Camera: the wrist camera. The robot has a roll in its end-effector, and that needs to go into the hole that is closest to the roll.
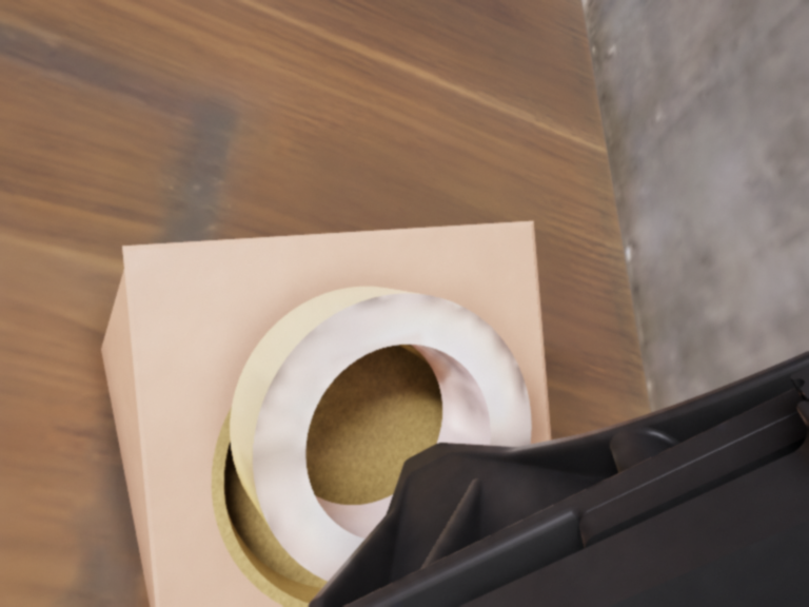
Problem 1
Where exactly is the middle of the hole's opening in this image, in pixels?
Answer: [362, 473]

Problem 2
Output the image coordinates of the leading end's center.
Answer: [363, 418]

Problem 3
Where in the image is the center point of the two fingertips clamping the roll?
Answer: [443, 476]

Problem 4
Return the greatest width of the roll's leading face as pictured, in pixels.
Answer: 268

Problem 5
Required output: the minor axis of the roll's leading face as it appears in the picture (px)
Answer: 241

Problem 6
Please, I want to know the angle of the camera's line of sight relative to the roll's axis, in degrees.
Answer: 24

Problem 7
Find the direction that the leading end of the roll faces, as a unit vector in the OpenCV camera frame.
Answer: [-0.40, -0.08, 0.91]

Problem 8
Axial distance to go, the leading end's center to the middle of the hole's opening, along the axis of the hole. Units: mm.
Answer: 6.8 mm

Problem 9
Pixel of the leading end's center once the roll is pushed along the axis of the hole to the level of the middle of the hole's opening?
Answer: [357, 415]

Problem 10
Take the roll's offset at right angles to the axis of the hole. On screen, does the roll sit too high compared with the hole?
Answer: Yes

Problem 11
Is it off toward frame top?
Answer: Yes

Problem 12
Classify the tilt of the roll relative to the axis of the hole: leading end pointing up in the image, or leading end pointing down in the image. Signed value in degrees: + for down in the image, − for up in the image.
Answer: -5

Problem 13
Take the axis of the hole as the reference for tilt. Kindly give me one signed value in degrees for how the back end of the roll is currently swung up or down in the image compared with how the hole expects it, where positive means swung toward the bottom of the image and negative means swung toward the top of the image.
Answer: +5°

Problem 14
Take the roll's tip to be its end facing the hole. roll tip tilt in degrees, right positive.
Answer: -7

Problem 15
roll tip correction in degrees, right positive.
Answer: 7

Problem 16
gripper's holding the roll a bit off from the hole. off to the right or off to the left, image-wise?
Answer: to the left
